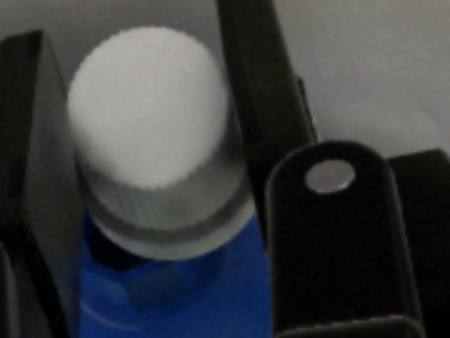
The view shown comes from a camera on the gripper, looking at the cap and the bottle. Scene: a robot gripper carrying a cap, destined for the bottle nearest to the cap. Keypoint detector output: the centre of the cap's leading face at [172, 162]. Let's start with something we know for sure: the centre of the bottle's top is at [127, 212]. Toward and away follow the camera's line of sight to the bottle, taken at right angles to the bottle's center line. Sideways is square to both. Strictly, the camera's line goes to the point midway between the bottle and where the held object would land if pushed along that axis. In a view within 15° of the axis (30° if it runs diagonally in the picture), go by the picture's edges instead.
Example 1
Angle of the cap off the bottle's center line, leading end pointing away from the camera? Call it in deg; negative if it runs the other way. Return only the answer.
9
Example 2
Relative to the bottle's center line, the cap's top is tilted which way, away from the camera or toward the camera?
Toward
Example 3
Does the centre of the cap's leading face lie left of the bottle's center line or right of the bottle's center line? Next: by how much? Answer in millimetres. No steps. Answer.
Right, 8.2 mm
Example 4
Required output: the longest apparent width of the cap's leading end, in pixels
193 px
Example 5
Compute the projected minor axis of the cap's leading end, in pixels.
187 px
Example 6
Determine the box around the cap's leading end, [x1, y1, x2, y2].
[78, 71, 268, 261]
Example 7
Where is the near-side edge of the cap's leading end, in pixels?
[217, 249]
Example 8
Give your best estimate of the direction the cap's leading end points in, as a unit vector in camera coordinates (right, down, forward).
[0.13, 0.48, 0.87]
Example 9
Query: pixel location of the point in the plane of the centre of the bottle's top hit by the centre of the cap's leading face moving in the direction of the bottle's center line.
[188, 198]
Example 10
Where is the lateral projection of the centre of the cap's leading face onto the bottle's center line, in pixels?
[108, 178]
